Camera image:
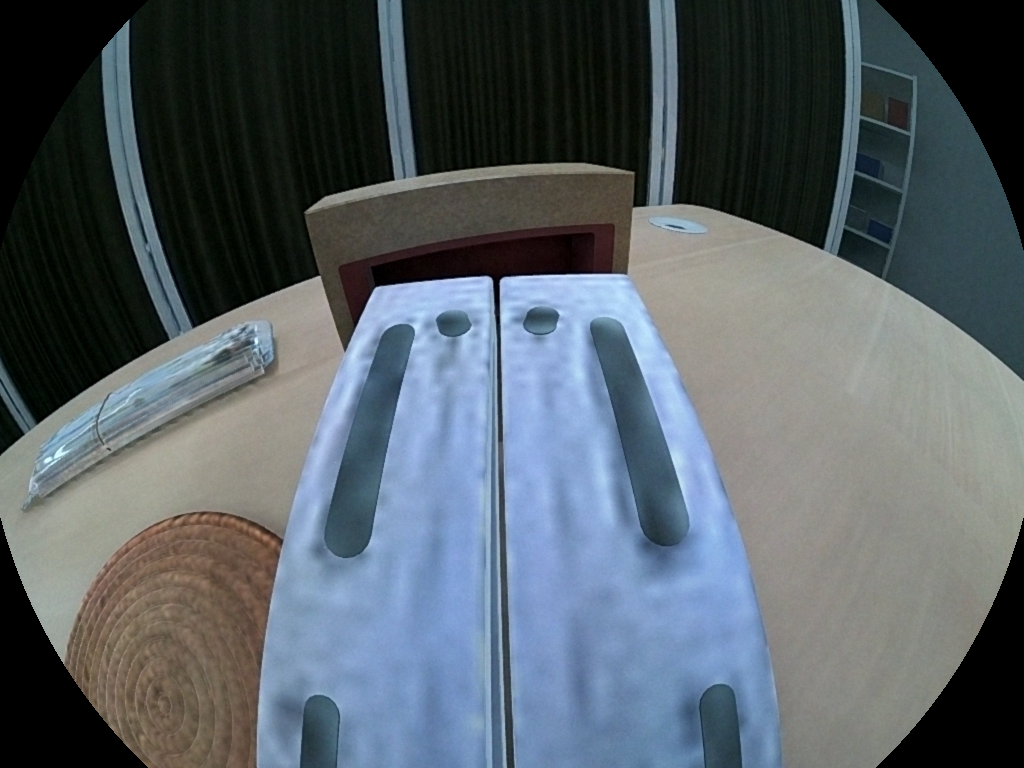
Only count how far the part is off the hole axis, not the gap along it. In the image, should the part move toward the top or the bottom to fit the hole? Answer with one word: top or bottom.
top
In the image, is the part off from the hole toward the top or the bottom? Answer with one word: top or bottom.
bottom
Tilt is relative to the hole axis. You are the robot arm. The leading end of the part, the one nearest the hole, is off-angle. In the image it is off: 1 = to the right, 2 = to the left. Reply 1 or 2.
1
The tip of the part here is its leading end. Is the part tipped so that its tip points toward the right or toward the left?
Its tip points toward the right.
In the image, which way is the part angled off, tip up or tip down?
Tip up
